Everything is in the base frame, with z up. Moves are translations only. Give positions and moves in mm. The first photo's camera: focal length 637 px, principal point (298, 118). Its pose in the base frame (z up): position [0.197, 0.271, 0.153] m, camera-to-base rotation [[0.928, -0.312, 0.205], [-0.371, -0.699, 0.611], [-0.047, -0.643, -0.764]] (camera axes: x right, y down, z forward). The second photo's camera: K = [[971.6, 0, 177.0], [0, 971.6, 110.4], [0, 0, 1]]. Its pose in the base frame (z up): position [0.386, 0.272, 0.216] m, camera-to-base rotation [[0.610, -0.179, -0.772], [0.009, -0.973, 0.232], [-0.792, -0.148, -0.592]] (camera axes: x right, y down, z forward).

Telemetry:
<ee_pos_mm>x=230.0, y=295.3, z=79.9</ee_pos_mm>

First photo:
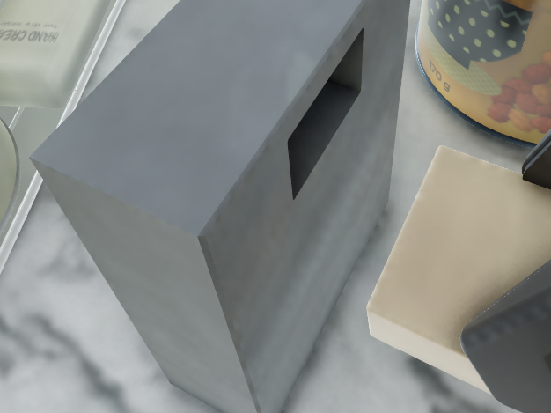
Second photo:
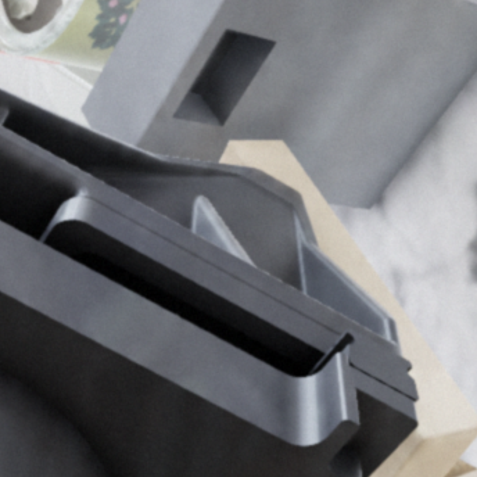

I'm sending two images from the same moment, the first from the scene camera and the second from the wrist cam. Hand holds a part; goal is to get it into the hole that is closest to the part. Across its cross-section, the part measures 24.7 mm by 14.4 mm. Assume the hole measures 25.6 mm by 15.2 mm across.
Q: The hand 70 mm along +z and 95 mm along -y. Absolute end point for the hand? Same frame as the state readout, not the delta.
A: x=230.0, y=200.3, z=149.9
